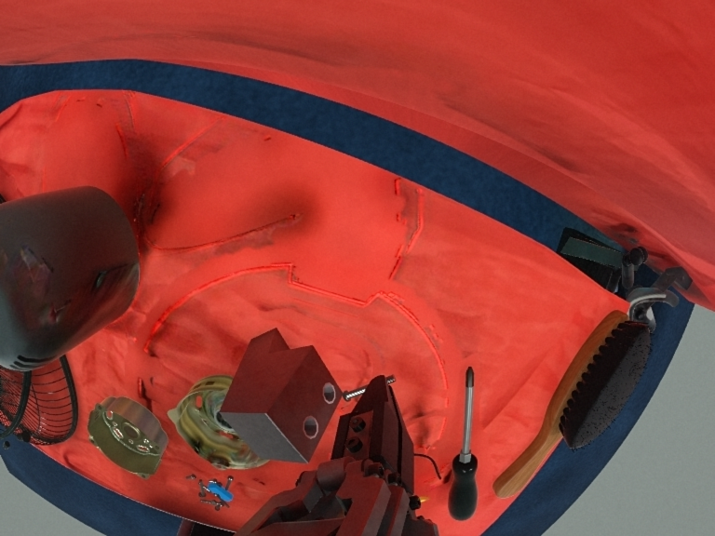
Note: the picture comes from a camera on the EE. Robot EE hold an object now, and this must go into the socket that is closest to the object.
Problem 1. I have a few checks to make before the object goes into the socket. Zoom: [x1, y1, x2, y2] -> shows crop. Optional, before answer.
[300, 350, 400, 450]
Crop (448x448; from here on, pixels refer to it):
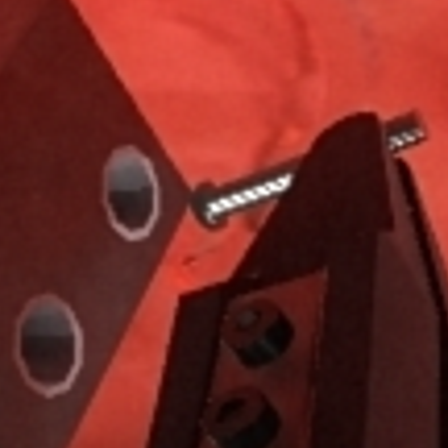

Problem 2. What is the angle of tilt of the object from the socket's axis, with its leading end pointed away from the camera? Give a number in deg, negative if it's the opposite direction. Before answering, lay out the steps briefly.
If it were straight, the object would be seen about 57° from end-on
It's seen about 67° from end-on
Its back end leans 67 - 57 = 10° further from the camera, so its leading end points nearer to the camera
Final answer: -10

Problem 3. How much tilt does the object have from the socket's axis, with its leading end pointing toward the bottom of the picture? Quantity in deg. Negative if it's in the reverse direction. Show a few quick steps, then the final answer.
Leading end at [197, 210]
20 mm back along its center line: [351, 152]
If it were straight, that would be at [349, 193]
The difference has a component of 40.9 px toward the top of the picture
At about 8.81 px/mm, that's 40.9 / 8.81 = 4.6 mm
Its back end leans asin(4.6 / 20) = 13° that way, so its leading end points toward the bottom of the picture
Final answer: 13

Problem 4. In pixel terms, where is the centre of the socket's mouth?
[131, 192]

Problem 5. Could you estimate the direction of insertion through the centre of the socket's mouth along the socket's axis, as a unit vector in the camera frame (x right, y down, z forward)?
[-0.85, 0.29, 0.43]

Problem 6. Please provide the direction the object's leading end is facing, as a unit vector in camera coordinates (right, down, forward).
[-0.88, 0.44, 0.19]

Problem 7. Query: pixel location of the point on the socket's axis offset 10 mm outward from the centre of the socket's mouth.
[200, 185]

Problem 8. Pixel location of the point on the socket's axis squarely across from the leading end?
[194, 186]
